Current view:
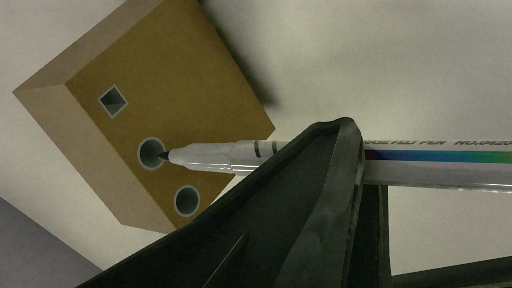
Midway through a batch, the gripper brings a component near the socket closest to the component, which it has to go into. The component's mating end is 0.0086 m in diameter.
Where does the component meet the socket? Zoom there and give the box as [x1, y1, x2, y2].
[110, 110, 220, 220]
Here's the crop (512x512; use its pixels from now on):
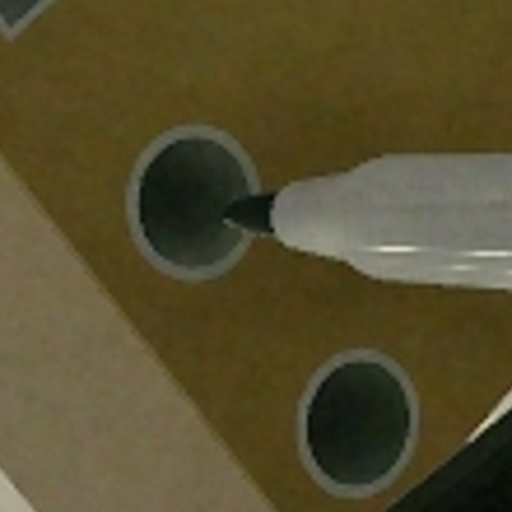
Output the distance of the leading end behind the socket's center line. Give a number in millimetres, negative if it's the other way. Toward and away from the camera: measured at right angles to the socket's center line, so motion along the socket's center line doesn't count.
0.2
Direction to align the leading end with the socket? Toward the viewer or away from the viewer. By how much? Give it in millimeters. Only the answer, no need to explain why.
0.2 mm toward
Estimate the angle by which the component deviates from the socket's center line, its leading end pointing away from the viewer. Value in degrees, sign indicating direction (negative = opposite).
-6
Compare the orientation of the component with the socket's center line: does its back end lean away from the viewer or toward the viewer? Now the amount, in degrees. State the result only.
6 deg away
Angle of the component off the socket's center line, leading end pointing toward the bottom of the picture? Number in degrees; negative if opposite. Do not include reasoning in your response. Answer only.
0
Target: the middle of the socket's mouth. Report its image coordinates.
(195, 202)
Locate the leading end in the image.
(230, 212)
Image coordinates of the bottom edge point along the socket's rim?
(192, 268)
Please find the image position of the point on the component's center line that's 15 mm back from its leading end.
(375, 217)
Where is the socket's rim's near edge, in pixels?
(137, 200)
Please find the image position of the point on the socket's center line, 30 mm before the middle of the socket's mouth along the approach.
(454, 212)
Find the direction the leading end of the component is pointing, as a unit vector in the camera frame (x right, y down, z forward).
[-0.74, -0.01, 0.67]
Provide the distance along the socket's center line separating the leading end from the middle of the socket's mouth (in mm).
4.2
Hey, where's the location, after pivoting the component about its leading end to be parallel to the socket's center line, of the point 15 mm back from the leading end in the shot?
(356, 218)
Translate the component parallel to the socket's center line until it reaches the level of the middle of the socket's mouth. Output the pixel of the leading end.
(197, 211)
